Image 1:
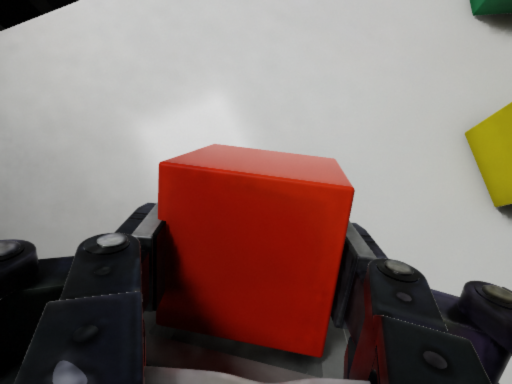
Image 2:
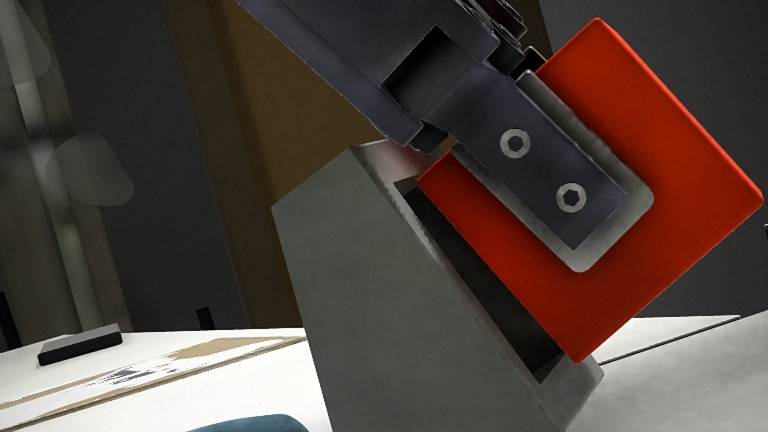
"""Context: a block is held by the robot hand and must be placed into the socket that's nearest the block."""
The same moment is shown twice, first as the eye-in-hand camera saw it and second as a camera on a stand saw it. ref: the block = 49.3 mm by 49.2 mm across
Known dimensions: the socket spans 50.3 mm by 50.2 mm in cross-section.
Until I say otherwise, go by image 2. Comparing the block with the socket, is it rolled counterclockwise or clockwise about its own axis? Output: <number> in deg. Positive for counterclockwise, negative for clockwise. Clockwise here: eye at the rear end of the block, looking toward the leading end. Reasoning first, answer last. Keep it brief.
Across its leading end, its midline runs from (434, 179) to (587, 352)
Matched to the socket, that would run from (433, 179) to (587, 351)
So it's rolled about 1° clockwise
Answer: -1

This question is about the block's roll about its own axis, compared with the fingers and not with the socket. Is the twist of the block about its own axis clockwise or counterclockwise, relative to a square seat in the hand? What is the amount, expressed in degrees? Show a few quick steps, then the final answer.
Across its leading end, its midline runs from (434, 179) to (587, 352)
Square in the fingers, that would run from (431, 180) to (587, 348)
So it's rolled about 10° clockwise
Answer: Clockwise, 10 deg

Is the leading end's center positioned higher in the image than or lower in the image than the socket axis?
Lower

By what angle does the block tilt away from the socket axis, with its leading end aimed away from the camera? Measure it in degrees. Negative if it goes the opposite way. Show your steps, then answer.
Leading end at (510, 265)
30 mm back along its center line: (615, 171)
If it were straight, that would be at (623, 182)
The difference has a component of 1.2 px away from the camera
At about 0.62 px/mm, that's 1.2 / 0.62 = 1.9 mm
Its rear end leans asin(1.9 / 30) = 4° that way, so its leading end points toward the camera
Answer: -4
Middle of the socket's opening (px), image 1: (247, 308)
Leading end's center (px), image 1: (250, 294)
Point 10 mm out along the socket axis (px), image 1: (252, 282)
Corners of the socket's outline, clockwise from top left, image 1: (201, 265), (313, 291), (323, 378), (147, 333)
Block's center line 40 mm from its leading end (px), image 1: (262, 187)
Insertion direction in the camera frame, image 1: [-0.18, 0.97, 0.18]
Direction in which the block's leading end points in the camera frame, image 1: [-0.10, 0.96, 0.26]
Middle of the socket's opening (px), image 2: (488, 268)
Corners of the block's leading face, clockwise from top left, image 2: (413, 181), (452, 176), (596, 339), (576, 366)
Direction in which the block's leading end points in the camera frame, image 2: [-0.73, 0.66, 0.17]
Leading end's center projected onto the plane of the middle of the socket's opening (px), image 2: (494, 276)
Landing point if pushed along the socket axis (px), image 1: (248, 304)

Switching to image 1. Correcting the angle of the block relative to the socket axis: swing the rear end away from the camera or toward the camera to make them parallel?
Away

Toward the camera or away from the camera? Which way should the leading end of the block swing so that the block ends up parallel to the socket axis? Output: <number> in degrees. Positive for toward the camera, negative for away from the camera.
5
